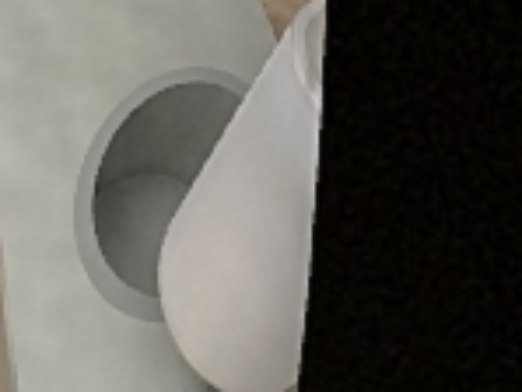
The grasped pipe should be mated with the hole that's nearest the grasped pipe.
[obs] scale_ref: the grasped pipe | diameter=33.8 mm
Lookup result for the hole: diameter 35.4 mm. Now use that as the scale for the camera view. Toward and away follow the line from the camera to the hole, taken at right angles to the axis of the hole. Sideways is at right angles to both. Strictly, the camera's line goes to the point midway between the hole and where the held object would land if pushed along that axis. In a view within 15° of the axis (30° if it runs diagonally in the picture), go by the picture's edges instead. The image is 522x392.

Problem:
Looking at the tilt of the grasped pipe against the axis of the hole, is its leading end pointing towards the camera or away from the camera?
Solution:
towards
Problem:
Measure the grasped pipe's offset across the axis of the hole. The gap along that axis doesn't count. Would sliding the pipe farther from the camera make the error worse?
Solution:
No
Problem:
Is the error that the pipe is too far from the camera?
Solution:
No
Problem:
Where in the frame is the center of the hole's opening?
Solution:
(187, 178)
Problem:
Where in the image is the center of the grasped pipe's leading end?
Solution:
(244, 281)
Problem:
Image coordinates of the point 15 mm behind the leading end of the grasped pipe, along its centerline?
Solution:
(288, 206)
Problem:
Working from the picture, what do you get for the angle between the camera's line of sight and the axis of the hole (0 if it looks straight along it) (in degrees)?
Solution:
26.5
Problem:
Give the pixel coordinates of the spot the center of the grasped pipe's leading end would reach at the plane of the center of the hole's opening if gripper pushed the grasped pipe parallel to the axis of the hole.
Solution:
(226, 307)
